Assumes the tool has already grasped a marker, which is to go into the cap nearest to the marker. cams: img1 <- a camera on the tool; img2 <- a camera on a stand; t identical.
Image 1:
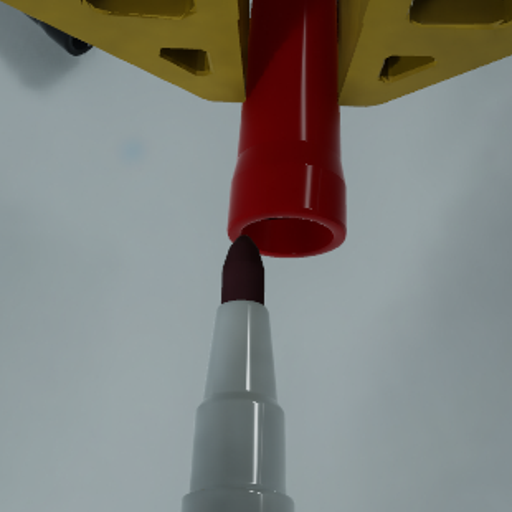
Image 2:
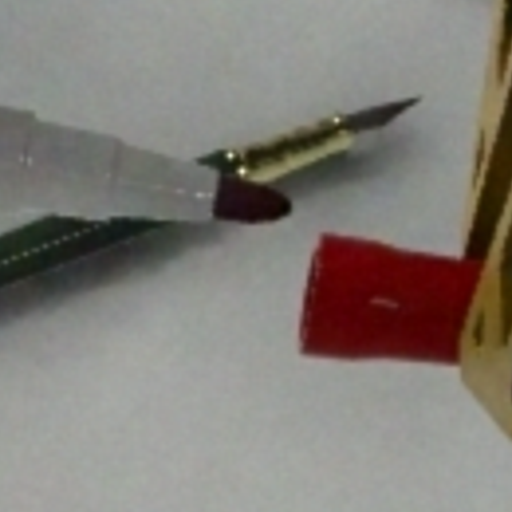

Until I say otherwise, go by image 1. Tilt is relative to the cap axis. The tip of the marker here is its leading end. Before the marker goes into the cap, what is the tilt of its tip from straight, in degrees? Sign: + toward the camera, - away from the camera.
-6°
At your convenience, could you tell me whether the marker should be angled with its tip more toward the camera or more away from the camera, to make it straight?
Toward
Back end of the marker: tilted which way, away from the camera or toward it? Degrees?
Toward the camera, 6°
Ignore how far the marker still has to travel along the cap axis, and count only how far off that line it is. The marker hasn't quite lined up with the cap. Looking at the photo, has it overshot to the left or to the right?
It has overshot to the left.
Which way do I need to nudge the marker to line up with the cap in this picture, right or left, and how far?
Right, 4.7 mm
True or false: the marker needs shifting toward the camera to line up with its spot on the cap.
False
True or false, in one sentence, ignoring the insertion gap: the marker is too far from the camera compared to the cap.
False, it is not too far from the camera.
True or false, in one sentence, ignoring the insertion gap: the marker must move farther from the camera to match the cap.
True, it must move farther from the camera.
